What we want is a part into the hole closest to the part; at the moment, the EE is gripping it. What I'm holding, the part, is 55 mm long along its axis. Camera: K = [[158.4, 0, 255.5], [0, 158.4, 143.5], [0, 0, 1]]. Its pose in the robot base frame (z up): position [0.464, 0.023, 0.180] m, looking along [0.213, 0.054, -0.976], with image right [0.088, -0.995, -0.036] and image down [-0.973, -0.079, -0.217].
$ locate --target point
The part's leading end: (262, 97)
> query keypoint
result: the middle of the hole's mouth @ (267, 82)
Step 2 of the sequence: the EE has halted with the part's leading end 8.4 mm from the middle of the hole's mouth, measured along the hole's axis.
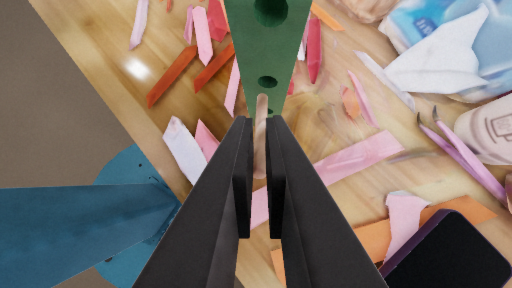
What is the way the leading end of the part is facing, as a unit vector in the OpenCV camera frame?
[0.05, -0.82, 0.57]
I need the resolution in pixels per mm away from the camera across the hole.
0.9
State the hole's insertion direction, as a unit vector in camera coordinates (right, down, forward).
[0.14, -0.97, 0.21]
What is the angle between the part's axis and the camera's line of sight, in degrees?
39
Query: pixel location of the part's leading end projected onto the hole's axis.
(265, 94)
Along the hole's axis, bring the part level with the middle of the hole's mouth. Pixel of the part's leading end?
(264, 85)
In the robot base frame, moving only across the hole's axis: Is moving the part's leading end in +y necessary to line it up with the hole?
no
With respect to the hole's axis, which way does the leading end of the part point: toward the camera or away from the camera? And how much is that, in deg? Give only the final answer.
23 deg away
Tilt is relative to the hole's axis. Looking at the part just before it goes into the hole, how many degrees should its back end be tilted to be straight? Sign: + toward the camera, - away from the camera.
-23°
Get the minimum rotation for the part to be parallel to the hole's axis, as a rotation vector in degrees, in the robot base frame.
[-1, -22, -5]
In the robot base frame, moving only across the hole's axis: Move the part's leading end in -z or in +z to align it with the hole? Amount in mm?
3.9 mm +z
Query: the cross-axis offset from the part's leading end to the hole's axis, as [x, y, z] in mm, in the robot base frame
[-0.1, -2.1, 3.9]
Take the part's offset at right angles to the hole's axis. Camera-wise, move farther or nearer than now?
Nearer
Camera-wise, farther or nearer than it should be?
Farther
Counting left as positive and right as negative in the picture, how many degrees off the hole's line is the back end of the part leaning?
-4°
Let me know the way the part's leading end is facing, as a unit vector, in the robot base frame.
[0.92, 0.04, -0.38]
